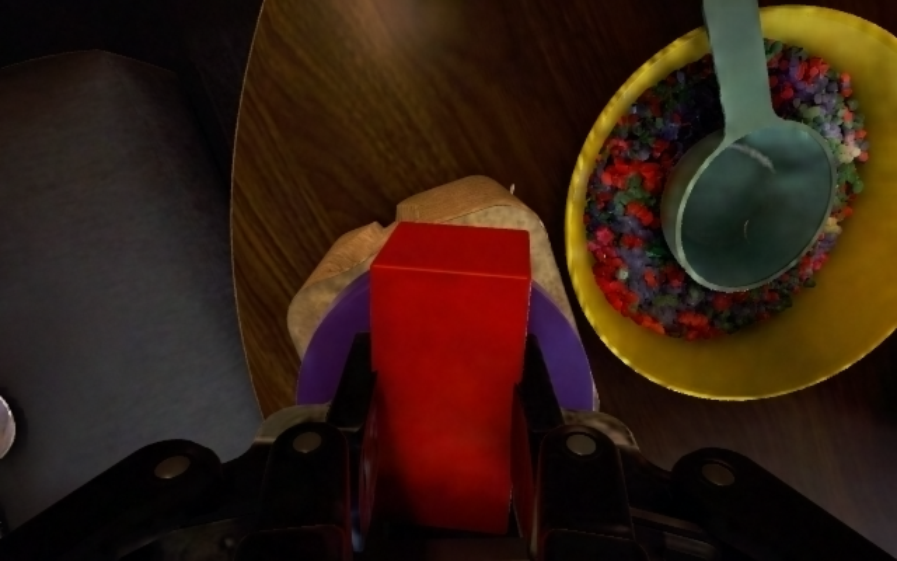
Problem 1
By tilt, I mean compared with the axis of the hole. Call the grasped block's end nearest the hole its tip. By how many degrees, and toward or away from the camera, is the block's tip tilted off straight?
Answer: 7 degrees, away from the camera.

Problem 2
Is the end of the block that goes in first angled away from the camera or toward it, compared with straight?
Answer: away

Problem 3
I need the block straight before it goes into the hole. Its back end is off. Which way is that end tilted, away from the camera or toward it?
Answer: Toward the camera.

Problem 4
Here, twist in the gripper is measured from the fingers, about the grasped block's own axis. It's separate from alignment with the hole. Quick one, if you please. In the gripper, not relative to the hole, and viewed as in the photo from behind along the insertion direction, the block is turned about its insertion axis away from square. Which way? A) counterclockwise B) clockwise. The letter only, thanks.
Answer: B

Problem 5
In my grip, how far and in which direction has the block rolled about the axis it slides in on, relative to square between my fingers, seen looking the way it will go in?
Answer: 6° clockwise

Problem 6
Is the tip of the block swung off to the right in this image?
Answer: No.

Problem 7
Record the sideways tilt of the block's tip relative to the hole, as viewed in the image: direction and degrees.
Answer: Left, 2°

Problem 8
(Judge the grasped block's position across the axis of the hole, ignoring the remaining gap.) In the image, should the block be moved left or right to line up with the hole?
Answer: Right

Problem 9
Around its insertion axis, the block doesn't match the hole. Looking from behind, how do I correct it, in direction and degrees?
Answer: Counter-clockwise by 8°
